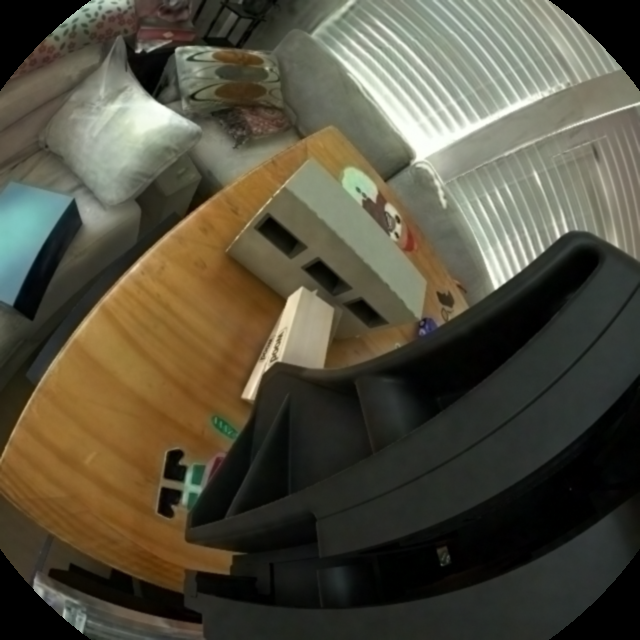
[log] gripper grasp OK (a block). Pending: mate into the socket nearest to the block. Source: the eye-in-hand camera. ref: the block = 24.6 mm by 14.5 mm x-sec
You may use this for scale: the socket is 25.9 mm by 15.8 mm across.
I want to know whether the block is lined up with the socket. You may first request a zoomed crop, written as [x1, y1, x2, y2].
[220, 200, 390, 370]
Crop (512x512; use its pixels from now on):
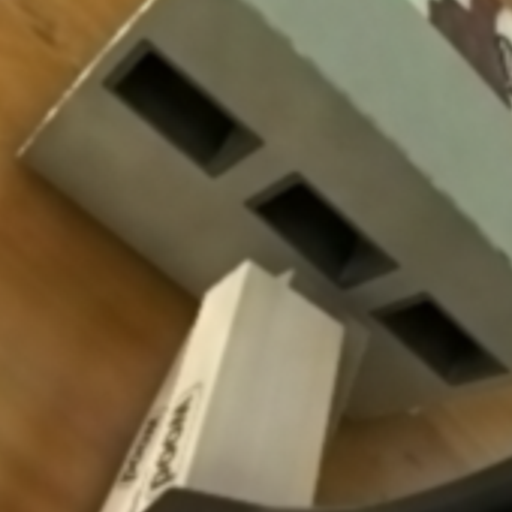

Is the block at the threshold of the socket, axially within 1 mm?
no
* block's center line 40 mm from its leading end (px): (231, 486)
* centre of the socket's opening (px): (321, 234)
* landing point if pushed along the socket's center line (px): (312, 231)
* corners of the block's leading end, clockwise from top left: (205, 292), (248, 256), (347, 325), (300, 355)

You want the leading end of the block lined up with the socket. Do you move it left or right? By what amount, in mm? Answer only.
right, 1.9 mm
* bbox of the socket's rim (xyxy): [254, 181, 388, 282]

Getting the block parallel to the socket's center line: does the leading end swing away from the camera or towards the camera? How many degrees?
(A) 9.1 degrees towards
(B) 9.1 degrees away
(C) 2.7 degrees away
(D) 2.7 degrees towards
A

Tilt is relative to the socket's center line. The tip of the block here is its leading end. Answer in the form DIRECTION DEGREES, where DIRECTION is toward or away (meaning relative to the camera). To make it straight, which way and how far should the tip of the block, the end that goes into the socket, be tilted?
toward 9.1
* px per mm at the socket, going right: 4.8
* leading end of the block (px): (276, 308)

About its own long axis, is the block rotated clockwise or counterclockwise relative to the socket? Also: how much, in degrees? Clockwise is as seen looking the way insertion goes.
counterclockwise, 2.7 degrees

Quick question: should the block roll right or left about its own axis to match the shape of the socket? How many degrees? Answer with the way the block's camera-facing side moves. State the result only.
right, 2.7 degrees
